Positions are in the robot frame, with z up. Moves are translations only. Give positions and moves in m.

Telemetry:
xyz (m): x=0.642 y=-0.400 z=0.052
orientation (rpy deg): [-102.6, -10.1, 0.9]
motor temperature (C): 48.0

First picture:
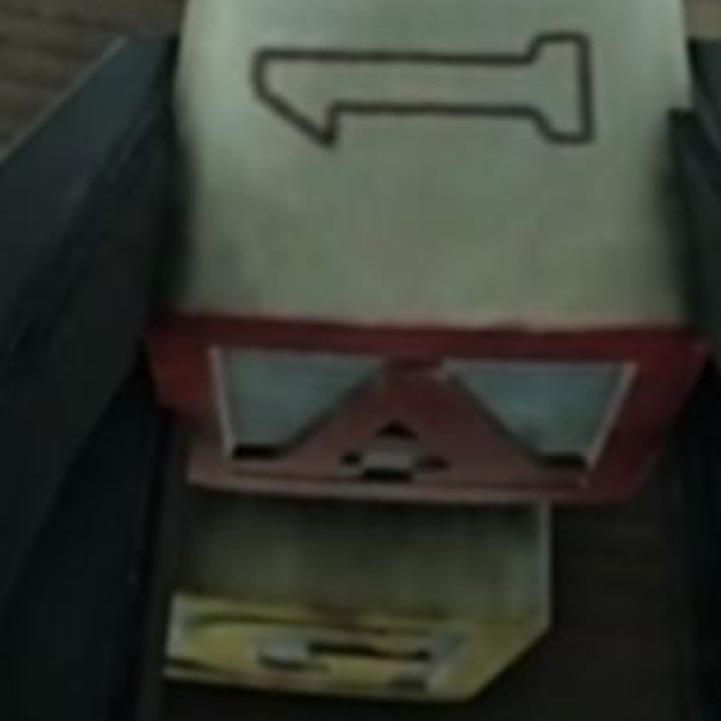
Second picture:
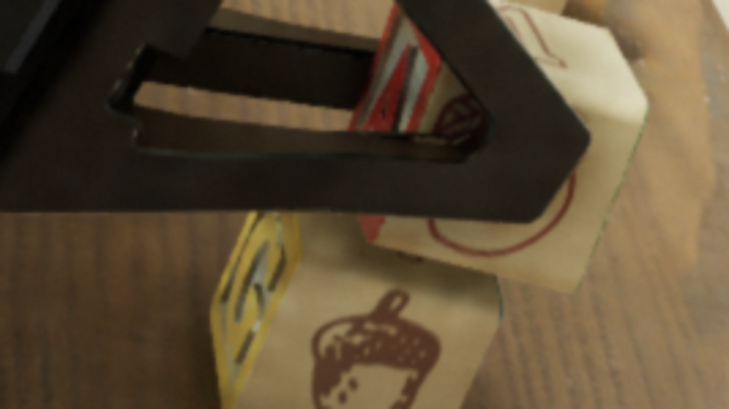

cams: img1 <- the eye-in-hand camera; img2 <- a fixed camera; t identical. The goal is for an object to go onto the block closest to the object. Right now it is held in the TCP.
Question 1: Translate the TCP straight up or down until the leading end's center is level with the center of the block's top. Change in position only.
x=0.000 y=0.000 z=-0.004

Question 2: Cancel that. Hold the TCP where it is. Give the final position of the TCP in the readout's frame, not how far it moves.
x=0.642 y=-0.400 z=0.052

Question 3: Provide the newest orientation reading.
[-102.6, -10.1, 0.9]
